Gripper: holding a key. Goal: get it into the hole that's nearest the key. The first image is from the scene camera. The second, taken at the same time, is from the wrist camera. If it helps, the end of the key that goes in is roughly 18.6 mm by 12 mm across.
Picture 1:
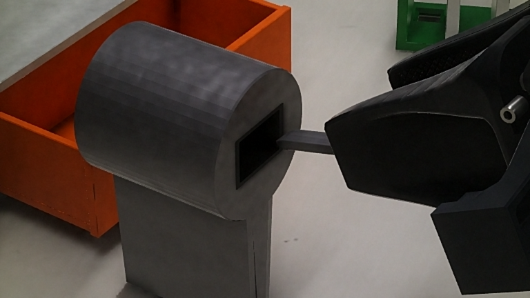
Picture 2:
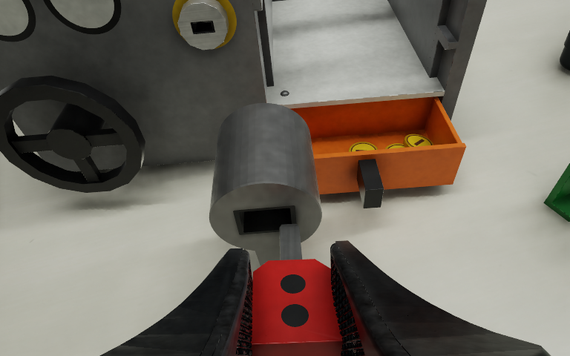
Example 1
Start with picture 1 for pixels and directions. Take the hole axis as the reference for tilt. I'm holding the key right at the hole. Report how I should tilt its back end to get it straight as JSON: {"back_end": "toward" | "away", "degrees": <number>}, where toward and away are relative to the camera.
{"back_end": "away", "degrees": 10}
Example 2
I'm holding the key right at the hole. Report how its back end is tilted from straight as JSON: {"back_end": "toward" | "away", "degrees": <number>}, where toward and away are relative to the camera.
{"back_end": "toward", "degrees": 10}
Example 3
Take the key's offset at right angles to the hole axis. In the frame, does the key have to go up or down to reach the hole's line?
It has to go down in the frame.
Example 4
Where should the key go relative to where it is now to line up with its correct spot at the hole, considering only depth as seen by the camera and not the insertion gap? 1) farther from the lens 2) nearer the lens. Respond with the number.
2
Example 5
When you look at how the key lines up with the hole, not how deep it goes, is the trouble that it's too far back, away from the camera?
Yes
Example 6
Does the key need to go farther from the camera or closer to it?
Closer to the camera, by 8 mm.
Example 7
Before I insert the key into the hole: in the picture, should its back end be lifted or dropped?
Dropped
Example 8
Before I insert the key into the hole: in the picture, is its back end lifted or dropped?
Lifted
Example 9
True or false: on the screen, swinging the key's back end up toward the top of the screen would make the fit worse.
True
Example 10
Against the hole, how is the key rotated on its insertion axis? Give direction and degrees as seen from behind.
Clockwise 3°
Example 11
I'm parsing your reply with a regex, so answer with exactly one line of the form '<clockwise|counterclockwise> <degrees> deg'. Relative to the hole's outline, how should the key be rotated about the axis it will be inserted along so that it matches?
counterclockwise 3 deg
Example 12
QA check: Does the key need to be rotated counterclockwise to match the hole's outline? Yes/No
Yes
